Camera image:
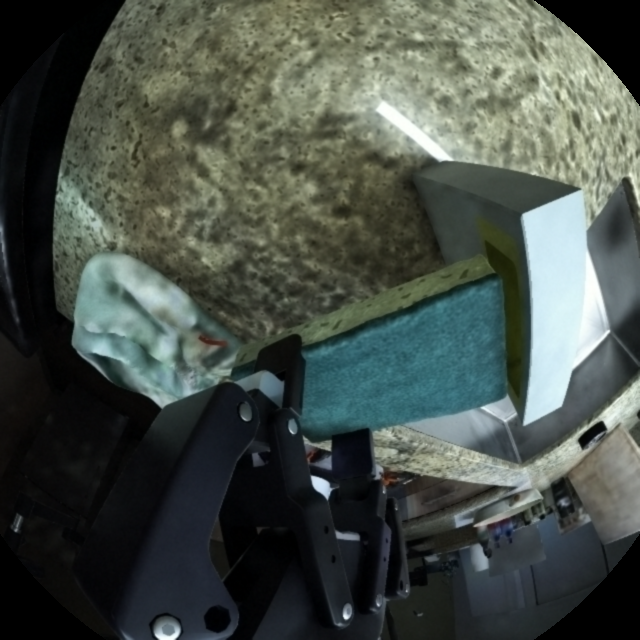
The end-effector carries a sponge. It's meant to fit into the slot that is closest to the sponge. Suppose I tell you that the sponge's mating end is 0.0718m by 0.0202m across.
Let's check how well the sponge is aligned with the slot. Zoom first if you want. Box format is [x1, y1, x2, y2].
[200, 130, 560, 490]
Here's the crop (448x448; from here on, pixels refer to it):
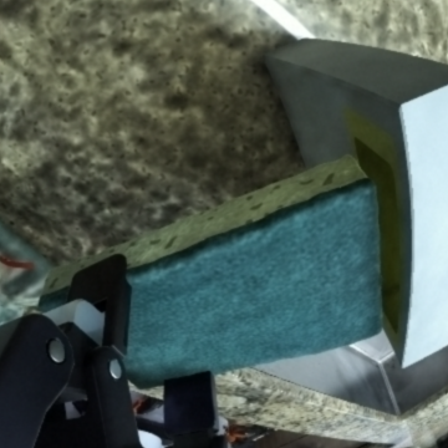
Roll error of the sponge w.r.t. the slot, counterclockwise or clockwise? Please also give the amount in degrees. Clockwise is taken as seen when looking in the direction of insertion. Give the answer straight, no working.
0°
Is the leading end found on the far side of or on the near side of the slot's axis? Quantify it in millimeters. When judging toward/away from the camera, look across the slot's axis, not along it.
3.3 mm to the far side
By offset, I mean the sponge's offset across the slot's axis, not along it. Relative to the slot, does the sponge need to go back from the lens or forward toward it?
Forward toward the lens, 3.3 mm.
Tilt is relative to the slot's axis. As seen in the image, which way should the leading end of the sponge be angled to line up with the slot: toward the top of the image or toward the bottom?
top
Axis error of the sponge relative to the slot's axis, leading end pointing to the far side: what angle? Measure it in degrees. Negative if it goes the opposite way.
-4
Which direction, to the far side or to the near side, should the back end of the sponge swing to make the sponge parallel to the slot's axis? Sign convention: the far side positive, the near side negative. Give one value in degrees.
-4
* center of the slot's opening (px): (383, 248)
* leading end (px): (376, 253)
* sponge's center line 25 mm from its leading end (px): (309, 277)
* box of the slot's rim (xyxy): [354, 137, 400, 332]
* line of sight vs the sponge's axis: 78°
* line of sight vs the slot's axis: 72°
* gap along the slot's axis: 2.0 mm
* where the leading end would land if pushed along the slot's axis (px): (381, 251)
